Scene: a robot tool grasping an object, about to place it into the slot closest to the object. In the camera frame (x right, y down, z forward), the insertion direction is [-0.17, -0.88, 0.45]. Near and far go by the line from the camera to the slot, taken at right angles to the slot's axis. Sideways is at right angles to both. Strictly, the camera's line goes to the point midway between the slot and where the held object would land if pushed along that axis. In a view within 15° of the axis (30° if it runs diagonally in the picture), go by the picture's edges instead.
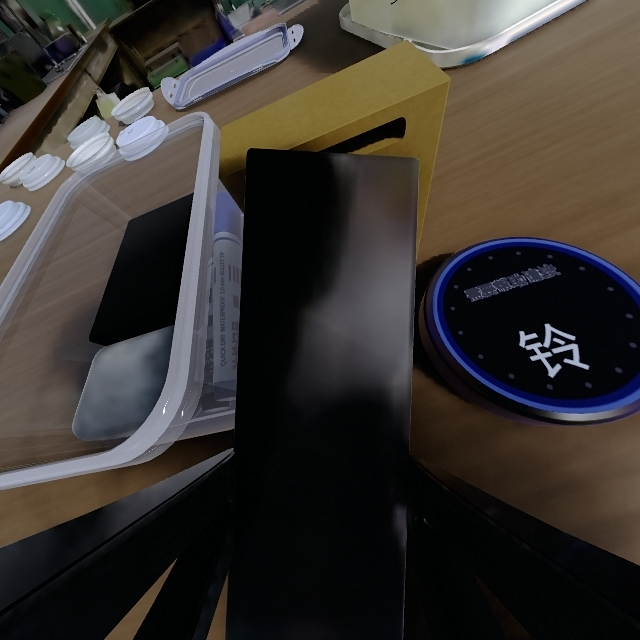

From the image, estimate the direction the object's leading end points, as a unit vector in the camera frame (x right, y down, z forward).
[0.04, -1.00, 0.01]
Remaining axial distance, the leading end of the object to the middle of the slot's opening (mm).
8.4 mm
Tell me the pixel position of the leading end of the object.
(333, 156)
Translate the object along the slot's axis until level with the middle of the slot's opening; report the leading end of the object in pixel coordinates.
(327, 140)
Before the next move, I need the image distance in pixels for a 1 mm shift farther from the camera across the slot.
3.3
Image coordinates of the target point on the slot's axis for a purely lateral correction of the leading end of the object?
(333, 174)
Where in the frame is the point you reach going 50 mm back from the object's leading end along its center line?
(326, 335)
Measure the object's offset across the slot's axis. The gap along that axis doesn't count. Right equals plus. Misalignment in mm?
1.8 mm
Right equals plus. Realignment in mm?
-1.8 mm
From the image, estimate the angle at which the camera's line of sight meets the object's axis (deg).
52.6°
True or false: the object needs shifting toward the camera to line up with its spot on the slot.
False
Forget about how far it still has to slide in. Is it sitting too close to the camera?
Yes
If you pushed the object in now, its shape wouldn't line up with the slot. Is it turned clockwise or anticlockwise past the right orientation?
It's turned clockwise past it.
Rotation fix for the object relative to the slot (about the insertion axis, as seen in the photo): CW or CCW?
CCW
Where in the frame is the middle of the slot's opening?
(327, 159)
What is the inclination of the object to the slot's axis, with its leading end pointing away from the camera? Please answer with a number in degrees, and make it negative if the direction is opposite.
-20.7
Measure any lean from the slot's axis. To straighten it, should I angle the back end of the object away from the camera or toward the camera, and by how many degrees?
Toward the camera, 20.7 degrees
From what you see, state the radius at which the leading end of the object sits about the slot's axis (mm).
4.9 mm
